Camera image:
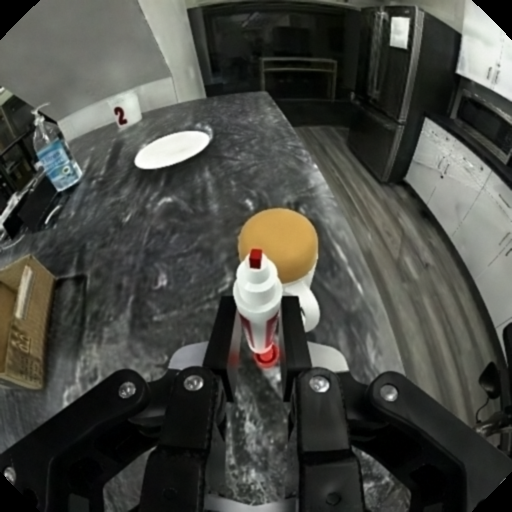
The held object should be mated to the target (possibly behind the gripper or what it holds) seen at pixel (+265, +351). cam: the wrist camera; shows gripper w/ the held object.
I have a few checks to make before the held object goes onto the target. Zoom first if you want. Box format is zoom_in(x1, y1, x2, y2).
zoom_in(230, 290, 330, 390)
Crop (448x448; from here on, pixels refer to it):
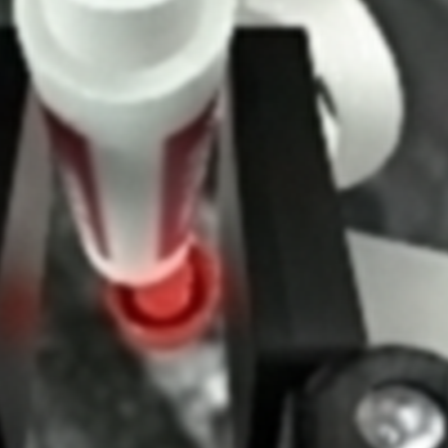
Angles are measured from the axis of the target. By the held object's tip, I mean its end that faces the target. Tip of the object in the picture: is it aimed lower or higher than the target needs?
higher
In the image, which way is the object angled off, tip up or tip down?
Tip up
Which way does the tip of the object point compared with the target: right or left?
Left
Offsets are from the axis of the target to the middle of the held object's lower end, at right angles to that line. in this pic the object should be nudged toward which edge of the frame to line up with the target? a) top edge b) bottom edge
b
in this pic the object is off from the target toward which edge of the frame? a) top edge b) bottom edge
a
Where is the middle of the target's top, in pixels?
(160, 274)
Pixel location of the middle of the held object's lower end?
(137, 234)
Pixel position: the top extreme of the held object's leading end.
(136, 183)
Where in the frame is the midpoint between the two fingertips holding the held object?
(130, 108)
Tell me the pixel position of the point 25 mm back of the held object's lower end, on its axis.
(135, 198)
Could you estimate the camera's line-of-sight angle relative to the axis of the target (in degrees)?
13°
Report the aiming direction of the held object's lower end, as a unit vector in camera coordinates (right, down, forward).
[0.03, 0.54, 0.84]
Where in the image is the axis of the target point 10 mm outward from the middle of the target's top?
(158, 259)
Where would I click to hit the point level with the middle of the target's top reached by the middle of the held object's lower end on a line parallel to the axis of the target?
(137, 237)
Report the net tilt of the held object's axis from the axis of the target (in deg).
5°
